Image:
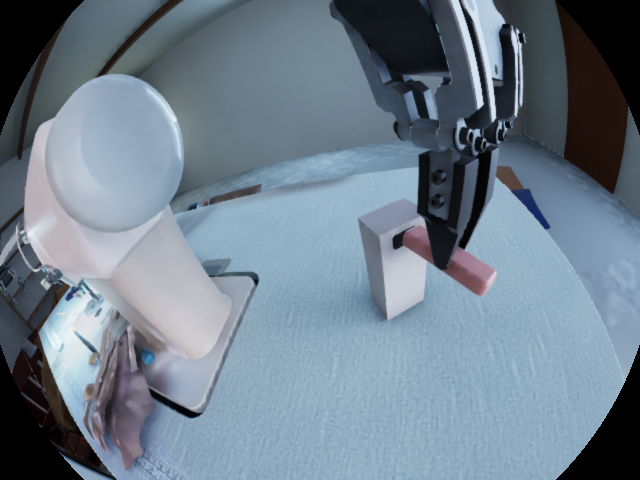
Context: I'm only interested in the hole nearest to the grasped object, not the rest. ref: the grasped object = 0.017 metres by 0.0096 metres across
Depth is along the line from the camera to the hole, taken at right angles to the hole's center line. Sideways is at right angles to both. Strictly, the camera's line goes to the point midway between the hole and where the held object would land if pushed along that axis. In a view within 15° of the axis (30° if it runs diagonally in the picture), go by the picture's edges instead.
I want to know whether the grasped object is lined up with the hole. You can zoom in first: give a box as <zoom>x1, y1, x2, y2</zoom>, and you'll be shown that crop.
<zoom>350, 170, 510, 330</zoom>
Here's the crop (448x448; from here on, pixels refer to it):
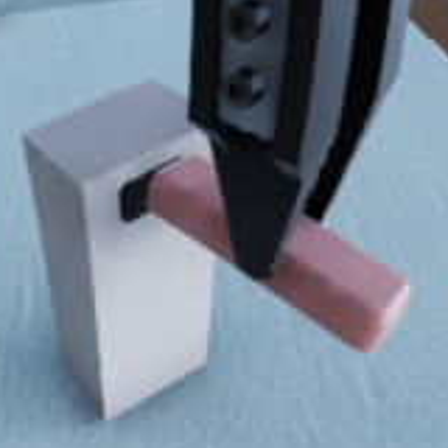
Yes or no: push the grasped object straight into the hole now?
No. Tilt the grasped object's back end 6° down in the image and 10° towards the camera, pivoting on its leading end. Twist it 11° counterclockwise, as seen from its back end. Shift the grasped object 3.9 mm down in the image. Then slide it straight in.
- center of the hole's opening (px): (153, 189)
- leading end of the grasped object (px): (167, 178)
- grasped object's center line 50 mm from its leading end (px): (362, 300)
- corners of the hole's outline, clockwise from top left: (117, 186), (185, 152), (186, 193), (121, 226)
